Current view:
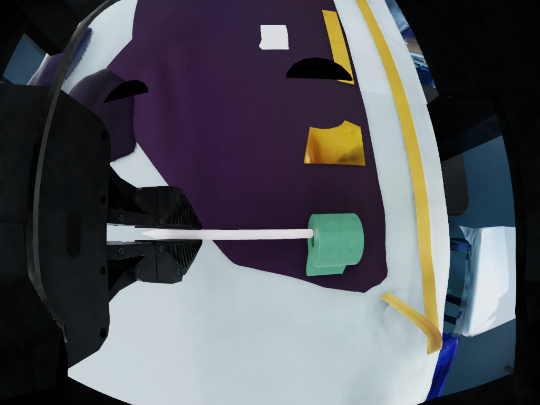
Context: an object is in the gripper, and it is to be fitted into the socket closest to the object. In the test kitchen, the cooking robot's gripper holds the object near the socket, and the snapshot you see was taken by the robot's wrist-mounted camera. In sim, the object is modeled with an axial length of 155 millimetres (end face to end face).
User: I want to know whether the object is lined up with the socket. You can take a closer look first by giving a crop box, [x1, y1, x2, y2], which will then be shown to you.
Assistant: [260, 170, 360, 270]
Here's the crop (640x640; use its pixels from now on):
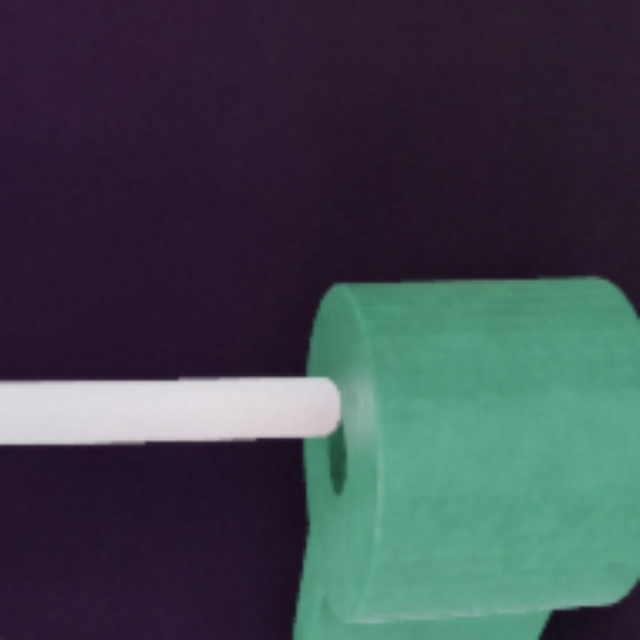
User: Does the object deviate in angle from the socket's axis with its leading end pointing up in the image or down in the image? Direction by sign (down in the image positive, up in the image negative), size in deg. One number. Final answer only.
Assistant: 0
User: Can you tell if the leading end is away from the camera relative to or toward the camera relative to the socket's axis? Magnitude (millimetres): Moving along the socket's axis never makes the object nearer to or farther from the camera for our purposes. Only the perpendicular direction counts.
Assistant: Can't tell exactly from this view: somewhere between 8 mm toward and 2 mm away. I'd look again from closer, or from another side.
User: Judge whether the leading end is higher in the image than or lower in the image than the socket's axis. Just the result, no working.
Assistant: Higher
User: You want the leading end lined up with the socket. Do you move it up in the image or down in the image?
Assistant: Down
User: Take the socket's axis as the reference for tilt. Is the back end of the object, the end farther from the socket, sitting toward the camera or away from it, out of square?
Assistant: Toward the camera
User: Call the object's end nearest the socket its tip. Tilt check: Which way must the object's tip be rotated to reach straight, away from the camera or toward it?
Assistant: The tip must be rotated 9° toward the camera.
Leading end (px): (331, 406)
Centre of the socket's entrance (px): (337, 454)
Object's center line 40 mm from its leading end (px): (62, 412)
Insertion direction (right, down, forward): [1.00, -0.01, 0.04]
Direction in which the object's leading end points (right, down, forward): [0.98, 0.01, 0.19]
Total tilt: 9°
